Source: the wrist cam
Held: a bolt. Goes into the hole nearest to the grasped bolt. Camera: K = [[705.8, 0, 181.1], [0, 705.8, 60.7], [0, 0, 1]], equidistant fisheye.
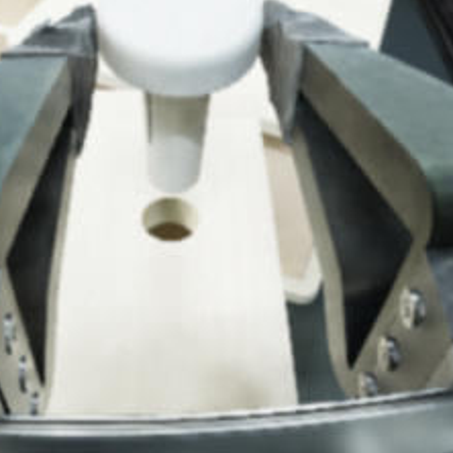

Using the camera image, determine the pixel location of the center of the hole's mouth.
[170, 218]
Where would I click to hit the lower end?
[173, 172]
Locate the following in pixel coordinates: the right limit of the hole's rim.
[199, 220]
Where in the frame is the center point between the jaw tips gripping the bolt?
[178, 13]
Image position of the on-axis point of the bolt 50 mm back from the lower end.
[179, 24]
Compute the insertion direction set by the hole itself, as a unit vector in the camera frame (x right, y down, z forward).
[-0.04, 0.79, 0.61]
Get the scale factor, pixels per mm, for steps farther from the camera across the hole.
2.7
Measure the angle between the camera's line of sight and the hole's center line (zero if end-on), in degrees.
39.5°
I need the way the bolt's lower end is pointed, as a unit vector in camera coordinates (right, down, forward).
[-0.04, 0.72, 0.69]
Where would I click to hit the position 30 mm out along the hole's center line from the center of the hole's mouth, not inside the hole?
[173, 143]
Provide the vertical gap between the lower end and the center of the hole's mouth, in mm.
23.5 mm
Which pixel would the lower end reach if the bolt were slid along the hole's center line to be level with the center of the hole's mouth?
[170, 229]
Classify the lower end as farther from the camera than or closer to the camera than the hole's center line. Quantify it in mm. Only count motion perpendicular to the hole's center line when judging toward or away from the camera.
closer, 4.0 mm
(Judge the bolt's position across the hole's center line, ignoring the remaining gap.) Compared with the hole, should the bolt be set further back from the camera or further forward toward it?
Further back
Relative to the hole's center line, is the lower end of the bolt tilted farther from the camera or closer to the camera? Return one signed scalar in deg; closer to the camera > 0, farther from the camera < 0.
-6.0
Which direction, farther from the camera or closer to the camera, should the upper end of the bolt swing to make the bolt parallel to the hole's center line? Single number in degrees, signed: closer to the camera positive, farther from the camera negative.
-6.0
